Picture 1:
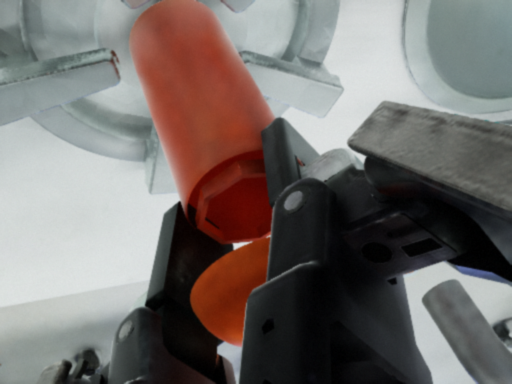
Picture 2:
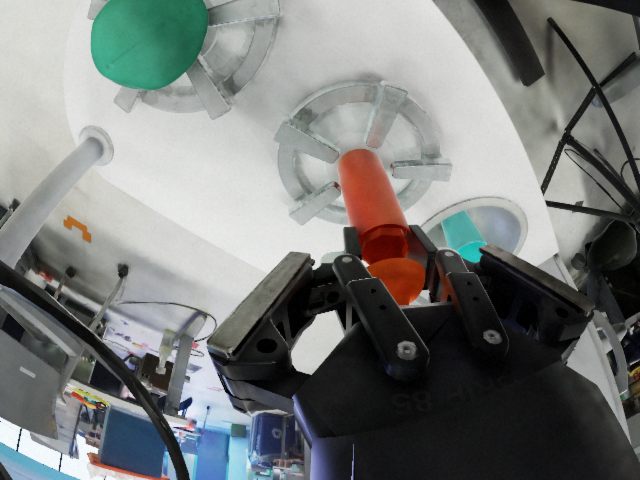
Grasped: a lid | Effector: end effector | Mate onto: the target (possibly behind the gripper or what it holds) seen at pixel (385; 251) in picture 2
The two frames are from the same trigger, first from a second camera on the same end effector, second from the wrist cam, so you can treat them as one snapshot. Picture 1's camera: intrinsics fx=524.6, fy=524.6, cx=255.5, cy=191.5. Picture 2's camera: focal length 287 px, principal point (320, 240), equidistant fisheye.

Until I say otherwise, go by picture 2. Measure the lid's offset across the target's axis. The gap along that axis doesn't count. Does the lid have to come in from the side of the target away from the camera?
No
